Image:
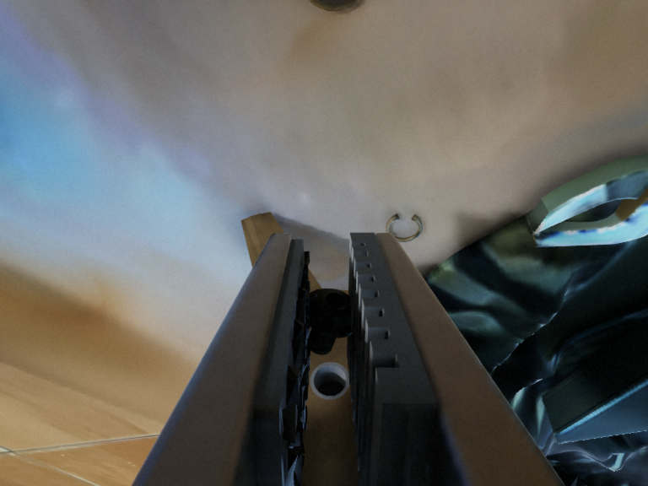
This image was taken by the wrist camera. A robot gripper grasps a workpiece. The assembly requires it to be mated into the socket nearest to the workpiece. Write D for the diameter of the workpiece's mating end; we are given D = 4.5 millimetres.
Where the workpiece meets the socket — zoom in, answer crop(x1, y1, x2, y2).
crop(230, 260, 390, 420)
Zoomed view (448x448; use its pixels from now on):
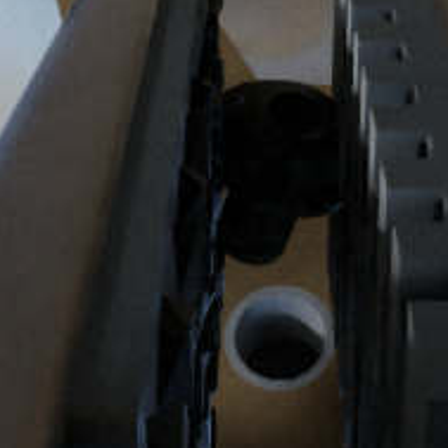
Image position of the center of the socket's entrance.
[280, 336]
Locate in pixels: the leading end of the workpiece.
[249, 239]
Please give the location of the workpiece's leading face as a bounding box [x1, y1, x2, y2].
[213, 210, 284, 269]
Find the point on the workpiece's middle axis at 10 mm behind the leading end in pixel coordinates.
[291, 131]
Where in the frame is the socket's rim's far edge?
[275, 294]
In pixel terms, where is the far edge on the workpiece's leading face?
[245, 210]
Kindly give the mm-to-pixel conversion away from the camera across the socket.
12.6
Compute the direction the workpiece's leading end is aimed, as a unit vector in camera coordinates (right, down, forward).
[-0.25, 0.78, 0.58]
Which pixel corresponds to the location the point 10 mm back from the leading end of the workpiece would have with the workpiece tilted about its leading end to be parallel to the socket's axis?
[237, 142]
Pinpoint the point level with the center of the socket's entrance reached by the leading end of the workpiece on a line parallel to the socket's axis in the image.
[264, 358]
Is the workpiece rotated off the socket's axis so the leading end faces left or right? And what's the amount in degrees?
Left, 18 deg
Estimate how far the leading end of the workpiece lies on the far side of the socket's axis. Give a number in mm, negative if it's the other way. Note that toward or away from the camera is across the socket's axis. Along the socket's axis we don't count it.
-2
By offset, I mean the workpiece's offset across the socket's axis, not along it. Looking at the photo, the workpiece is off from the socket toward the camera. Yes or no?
Yes
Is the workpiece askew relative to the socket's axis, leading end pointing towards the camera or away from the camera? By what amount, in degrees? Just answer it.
Towards, 5 deg
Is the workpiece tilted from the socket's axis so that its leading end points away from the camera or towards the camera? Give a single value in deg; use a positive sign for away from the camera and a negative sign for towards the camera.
-5
